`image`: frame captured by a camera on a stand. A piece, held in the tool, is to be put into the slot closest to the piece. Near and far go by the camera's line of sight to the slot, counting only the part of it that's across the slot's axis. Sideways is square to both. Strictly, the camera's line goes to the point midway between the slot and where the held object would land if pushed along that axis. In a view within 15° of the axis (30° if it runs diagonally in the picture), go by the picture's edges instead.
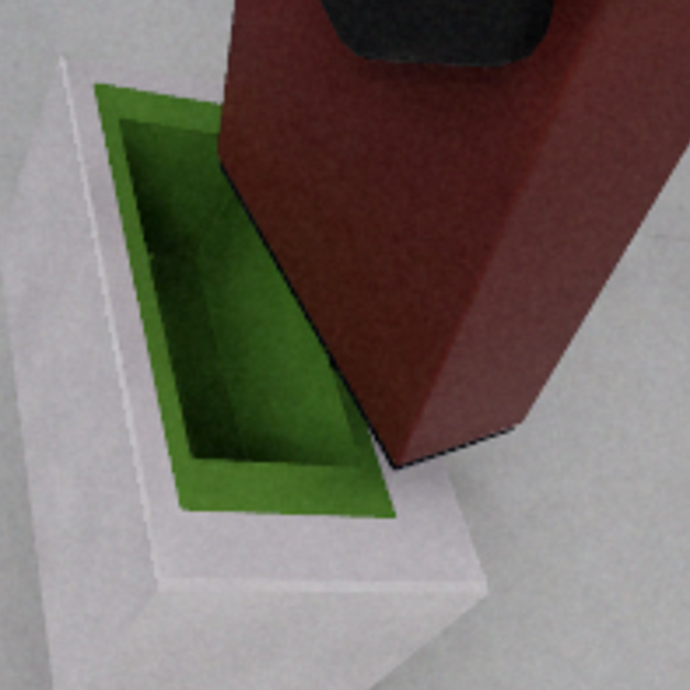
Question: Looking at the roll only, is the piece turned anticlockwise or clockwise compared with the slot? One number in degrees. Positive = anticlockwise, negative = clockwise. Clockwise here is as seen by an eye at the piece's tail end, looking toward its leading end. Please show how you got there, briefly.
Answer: Across its leading end, its midline runs from (295, 307) to (413, 271)
Matched to the slot, that would run from (290, 296) to (418, 282)
So it's rolled about 12° anticlockwise
So: 12
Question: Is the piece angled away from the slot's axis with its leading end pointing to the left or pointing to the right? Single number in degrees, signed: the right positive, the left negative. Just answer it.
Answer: 13
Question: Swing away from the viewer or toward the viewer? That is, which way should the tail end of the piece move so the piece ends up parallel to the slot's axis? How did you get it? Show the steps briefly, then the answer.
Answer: If it were straight, the piece would be seen about 52° from end-on
It's seen about 40° from end-on
Its tail end leans 52 - 40 = 12° toward the viewer, so its leading end points away from the viewer
So: Away
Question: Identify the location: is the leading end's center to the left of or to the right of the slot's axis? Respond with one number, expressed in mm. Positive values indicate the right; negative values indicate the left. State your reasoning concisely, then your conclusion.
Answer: Leading end at (354, 289), slot at (230, 278)
Gap along the axis ≈ 4.7 mm
Pushed straight in, it lands at (327, 326)
Its miss has a component of 108.1 px to the right
Scale that way ≈ 12.37 px/mm
Offset = 108.1 / 12.37 = 8.7 mm
So: 8.7
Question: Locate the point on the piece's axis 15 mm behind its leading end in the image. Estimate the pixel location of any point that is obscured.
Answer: (396, 149)
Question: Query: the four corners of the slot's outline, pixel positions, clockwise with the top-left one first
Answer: (117, 117), (259, 140), (362, 467), (191, 458)
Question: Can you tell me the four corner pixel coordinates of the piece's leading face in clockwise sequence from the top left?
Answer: (214, 165), (324, 134), (518, 433), (391, 476)
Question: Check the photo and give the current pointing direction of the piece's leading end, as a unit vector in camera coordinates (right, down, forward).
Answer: [-0.01, 0.52, 0.86]
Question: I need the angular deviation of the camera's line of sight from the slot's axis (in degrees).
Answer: 49
